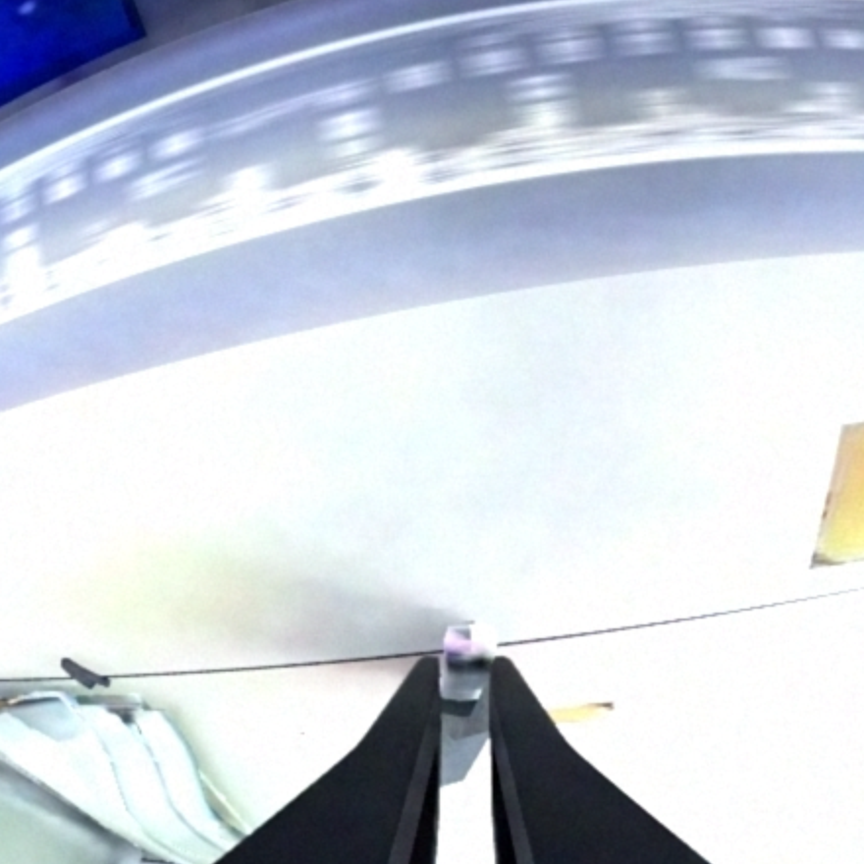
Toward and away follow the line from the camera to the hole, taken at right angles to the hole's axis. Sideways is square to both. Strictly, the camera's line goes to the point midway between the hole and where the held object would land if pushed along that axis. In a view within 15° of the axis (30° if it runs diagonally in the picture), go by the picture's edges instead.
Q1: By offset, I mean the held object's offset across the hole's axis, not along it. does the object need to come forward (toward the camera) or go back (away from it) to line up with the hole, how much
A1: forward, 3 mm
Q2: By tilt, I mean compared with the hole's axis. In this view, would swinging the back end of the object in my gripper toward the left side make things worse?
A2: Yes
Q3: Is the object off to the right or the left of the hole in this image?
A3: The left
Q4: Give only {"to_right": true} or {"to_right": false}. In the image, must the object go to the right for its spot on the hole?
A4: {"to_right": true}
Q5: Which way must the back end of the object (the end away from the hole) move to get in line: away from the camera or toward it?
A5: Away from the camera
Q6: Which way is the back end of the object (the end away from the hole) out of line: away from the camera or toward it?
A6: Toward it
